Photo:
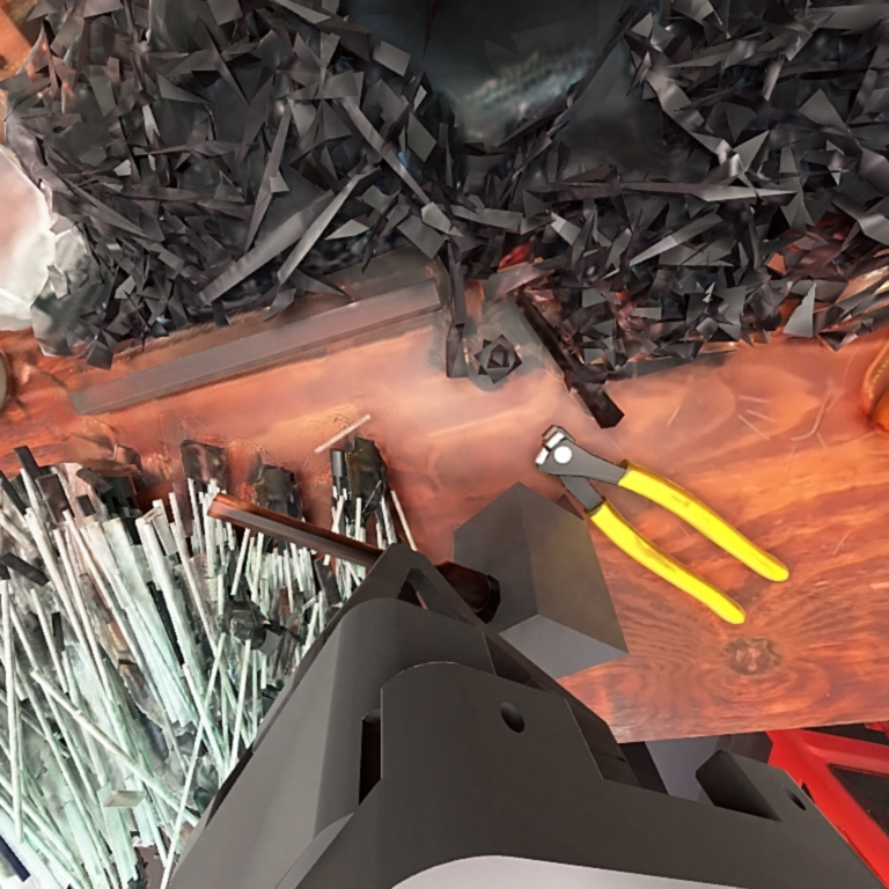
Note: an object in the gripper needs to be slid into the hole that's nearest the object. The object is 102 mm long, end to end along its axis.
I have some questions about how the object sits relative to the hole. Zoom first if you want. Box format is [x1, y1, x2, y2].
[310, 480, 520, 690]
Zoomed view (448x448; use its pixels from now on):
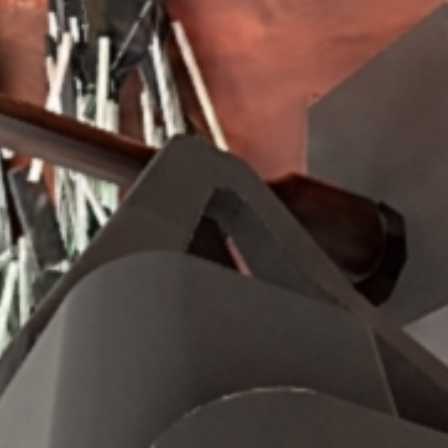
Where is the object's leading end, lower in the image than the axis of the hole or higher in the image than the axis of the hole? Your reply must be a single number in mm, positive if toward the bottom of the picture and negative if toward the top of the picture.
-1.8
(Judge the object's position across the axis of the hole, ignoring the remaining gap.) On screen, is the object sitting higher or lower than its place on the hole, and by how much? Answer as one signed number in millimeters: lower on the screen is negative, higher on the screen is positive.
+1.8 mm
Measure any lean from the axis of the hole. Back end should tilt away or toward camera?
toward
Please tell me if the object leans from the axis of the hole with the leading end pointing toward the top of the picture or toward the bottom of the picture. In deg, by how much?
up, 4°
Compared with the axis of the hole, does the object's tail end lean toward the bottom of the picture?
yes
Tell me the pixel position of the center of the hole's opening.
(370,256)
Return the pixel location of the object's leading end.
(366,243)
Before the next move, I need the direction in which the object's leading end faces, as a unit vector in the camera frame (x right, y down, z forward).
[0.84, 0.42, 0.35]
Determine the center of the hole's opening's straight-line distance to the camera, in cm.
16.2 cm
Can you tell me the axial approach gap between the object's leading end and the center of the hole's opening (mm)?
1.4 mm
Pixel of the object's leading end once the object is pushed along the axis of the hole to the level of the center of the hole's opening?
(372,246)
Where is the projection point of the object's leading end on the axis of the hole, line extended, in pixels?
(365,254)
